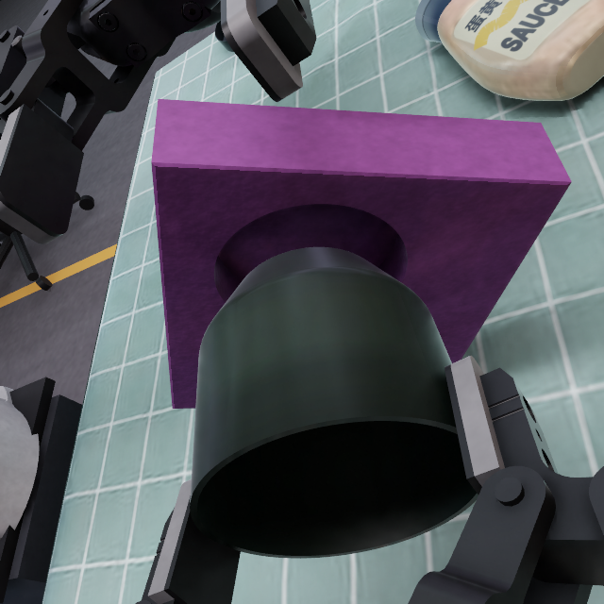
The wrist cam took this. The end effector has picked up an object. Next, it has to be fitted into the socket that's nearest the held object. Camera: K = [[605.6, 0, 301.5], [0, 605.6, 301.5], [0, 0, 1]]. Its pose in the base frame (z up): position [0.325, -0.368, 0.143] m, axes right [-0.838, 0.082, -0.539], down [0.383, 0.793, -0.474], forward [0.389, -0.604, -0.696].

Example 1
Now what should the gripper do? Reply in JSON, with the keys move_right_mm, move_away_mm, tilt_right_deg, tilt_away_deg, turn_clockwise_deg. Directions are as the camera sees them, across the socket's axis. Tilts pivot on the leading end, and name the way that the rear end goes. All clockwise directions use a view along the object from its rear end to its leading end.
{"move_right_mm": 1.7, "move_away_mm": 7.1, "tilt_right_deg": -2, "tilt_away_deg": 5, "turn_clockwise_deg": 0}
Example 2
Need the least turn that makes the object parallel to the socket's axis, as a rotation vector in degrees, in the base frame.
[-4, 0, -5]
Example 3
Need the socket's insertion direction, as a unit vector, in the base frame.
[0.00, -1.00, 0.00]
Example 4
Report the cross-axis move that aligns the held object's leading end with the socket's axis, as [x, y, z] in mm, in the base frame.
[1.9, 0.0, -7.1]
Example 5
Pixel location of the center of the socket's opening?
[311, 275]
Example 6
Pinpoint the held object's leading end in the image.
[309, 302]
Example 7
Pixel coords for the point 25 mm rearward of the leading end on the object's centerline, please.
[319, 362]
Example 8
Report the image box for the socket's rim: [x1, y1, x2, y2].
[213, 204, 407, 330]
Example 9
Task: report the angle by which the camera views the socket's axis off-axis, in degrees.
50
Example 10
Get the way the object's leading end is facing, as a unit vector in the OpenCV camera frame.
[-0.11, -0.73, 0.68]
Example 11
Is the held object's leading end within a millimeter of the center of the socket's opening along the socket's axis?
no
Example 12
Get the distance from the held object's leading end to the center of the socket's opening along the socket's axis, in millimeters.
17.5
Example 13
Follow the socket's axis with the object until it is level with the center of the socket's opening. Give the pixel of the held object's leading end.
[305, 262]
